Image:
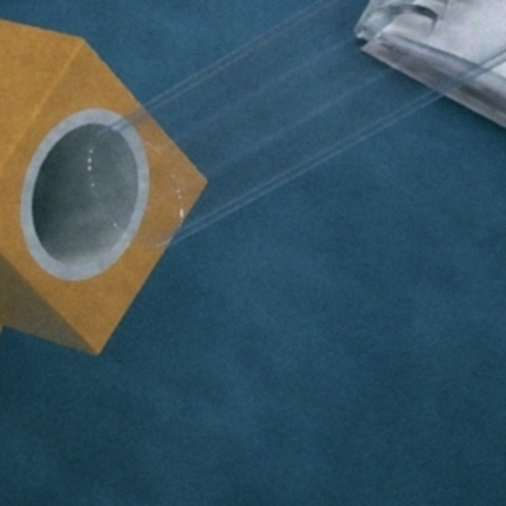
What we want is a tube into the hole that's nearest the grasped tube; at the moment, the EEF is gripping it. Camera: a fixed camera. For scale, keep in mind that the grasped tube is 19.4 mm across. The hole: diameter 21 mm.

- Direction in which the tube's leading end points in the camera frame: [-0.68, 0.40, 0.62]
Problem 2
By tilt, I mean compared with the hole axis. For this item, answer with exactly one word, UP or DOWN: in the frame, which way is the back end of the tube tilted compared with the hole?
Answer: UP
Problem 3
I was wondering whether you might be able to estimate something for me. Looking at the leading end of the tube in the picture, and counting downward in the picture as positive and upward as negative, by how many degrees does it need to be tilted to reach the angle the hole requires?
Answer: -34°
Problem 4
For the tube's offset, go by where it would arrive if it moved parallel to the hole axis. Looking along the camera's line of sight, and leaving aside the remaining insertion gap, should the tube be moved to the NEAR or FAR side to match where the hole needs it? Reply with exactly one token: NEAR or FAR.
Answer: NEAR
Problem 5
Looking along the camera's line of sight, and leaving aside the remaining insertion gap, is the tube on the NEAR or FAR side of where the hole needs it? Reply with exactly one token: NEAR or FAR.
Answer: FAR
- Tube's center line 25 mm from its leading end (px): (258, 117)
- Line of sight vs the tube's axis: 53°
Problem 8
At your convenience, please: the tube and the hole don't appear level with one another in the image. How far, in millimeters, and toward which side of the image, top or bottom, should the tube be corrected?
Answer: Toward the bottom, 3 mm
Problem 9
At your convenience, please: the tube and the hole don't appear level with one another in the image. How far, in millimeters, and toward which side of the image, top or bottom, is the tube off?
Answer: Toward the top, 3 mm
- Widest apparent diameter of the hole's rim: 145 px
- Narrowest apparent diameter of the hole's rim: 102 px
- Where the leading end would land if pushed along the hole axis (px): (106, 181)
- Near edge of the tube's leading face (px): (86, 176)
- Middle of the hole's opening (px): (85, 194)
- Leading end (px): (134, 188)
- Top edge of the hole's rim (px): (105, 124)
